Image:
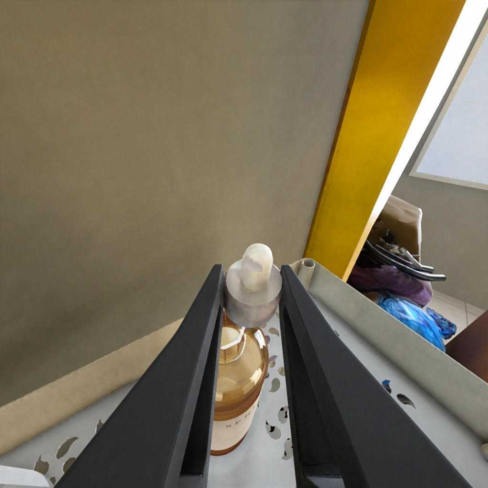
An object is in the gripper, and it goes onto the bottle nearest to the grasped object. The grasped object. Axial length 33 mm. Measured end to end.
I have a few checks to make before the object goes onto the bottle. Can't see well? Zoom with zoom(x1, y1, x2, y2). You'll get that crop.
zoom(150, 200, 330, 380)
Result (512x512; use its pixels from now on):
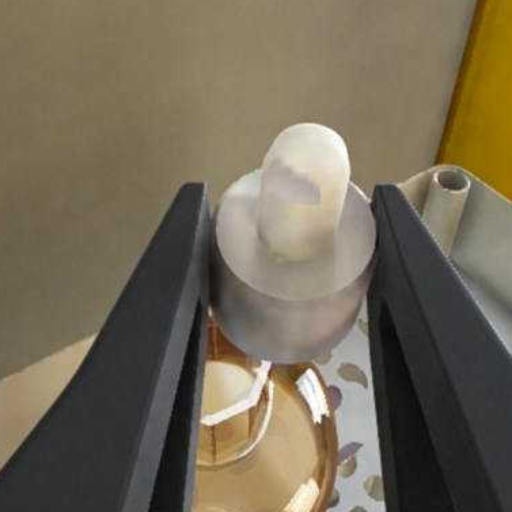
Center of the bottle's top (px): [211, 364]
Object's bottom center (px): [285, 285]
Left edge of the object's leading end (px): [207, 285]
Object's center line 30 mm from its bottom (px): [291, 168]
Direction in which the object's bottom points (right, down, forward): [0.00, 0.67, 0.74]
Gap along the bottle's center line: 15.3 mm
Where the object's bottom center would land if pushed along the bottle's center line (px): [281, 342]
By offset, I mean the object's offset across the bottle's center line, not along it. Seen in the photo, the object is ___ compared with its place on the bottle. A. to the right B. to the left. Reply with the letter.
A
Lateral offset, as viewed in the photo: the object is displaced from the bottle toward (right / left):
Right
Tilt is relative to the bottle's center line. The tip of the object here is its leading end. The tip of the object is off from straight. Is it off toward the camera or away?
away
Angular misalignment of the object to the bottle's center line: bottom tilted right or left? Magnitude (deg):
Right, 2°
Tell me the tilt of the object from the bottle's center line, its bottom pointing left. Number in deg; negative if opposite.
-2
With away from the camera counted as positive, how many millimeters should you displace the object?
-4.1 mm
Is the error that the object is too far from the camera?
Yes
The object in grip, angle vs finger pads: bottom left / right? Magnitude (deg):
0°
